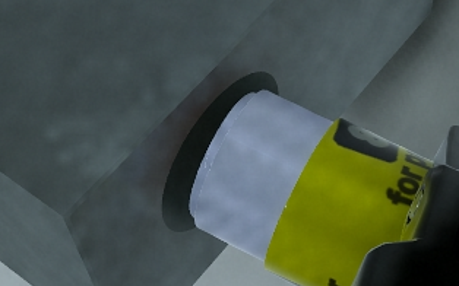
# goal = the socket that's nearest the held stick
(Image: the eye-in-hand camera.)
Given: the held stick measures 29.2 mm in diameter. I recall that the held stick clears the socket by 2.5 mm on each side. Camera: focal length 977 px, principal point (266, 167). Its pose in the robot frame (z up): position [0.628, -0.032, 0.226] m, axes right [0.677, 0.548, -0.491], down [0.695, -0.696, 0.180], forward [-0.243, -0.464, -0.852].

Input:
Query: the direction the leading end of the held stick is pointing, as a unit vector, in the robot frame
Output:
[-0.94, -0.26, 0.21]
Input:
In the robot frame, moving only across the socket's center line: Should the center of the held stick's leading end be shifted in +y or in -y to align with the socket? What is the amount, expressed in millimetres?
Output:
-y, 4 mm
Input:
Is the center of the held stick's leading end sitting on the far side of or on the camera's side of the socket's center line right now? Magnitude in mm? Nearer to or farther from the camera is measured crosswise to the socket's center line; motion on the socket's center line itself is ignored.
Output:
Camera's side, 10 mm
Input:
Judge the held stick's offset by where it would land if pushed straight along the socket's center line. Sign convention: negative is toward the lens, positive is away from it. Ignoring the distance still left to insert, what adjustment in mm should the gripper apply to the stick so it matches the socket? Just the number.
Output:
10
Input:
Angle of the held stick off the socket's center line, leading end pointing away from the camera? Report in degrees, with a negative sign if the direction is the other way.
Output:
-10
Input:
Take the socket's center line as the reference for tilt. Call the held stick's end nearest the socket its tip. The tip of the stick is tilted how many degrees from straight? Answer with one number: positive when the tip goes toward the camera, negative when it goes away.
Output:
+10°
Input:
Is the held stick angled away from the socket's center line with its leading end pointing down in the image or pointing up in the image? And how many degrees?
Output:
Down, 6°
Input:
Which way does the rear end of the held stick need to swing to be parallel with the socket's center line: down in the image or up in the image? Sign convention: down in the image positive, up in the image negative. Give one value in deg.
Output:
6
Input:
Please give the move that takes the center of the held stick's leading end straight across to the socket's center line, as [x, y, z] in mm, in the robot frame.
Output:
[1.0, -3.9, -8.9]
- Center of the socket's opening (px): (222, 153)
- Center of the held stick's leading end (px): (222, 153)
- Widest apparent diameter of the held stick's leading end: 139 px
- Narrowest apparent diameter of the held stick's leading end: 31 px
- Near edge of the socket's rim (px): (189, 132)
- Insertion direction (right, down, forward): [-0.79, -0.50, 0.35]
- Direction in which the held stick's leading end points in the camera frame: [-0.88, -0.44, 0.17]
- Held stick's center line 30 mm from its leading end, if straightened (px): (364, 244)
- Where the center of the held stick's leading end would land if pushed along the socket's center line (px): (204, 142)
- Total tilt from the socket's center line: 12°
